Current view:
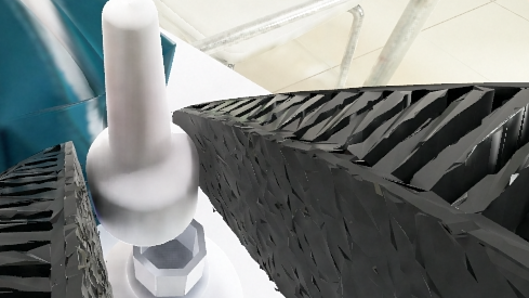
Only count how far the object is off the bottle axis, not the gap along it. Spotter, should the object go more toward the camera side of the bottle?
Yes
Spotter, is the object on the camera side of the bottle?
No
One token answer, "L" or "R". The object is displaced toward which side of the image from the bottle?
L
